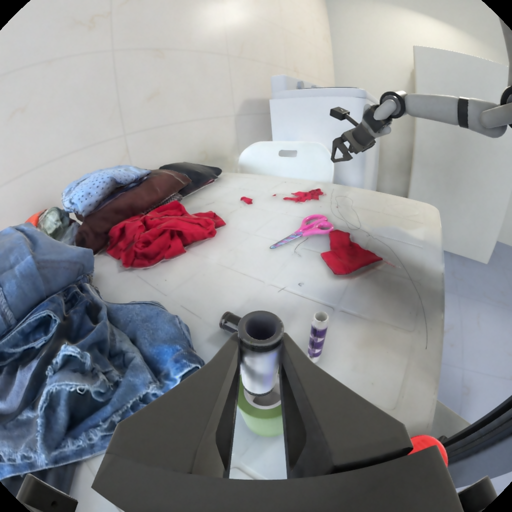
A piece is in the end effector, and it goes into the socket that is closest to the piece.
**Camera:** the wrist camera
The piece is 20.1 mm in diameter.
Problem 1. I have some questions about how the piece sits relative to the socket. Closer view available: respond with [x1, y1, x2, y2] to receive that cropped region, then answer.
[200, 280, 340, 420]
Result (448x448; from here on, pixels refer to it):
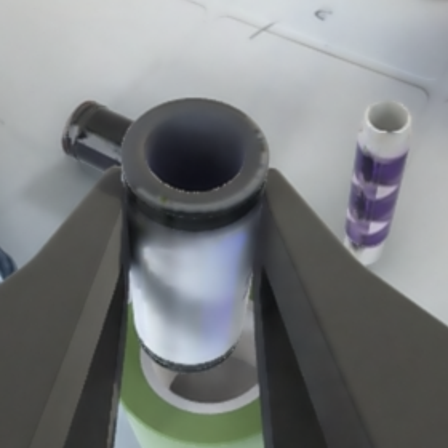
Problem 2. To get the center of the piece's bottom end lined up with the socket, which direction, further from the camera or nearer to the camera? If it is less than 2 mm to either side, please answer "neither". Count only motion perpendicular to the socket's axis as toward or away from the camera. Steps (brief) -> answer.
Bottom at [189, 328], socket at [210, 350]
Gap along the axis ≈ 2.0 mm
Pushed straight in, it lands at [189, 332]
Its miss has a component of 20.3 px further from the camera
Scale that way ≈ 4.53 px/mm
Offset = 20.3 / 4.53 = 4.5 mm
Final answer: nearer
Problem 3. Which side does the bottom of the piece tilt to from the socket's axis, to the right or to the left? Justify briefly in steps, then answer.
Bottom at [189, 328]
50 mm back along its center line: [194, 180]
If it were straight, that would be at [160, 174]
The difference has a component of 32.8 px to the right
At about 7.18 px/mm, that's 32.8 / 7.18 = 4.6 mm
Its tail end leans asin(4.6 / 50) = 5° that way, so its bottom points to the left
Final answer: left
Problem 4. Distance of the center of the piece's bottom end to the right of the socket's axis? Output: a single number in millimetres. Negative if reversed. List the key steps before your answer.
Bottom at [189, 328], socket at [210, 350]
Gap along the axis ≈ 2.0 mm
Pushed straight in, it lands at [189, 332]
Its miss has a component of 17.6 px to the left
Scale that way ≈ 5.26 px/mm
Offset = 17.6 / 5.26 = 3.3 mm
Final answer: -3.3
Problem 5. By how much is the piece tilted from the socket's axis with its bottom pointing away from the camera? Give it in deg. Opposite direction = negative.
2
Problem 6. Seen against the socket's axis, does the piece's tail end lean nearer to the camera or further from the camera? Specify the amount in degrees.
nearer, 2°
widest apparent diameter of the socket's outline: 121 px
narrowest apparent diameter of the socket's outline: 104 px
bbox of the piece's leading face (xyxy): [137, 284, 240, 374]
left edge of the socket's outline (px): [150, 359]
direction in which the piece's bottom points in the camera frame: [0.00, 0.82, 0.57]
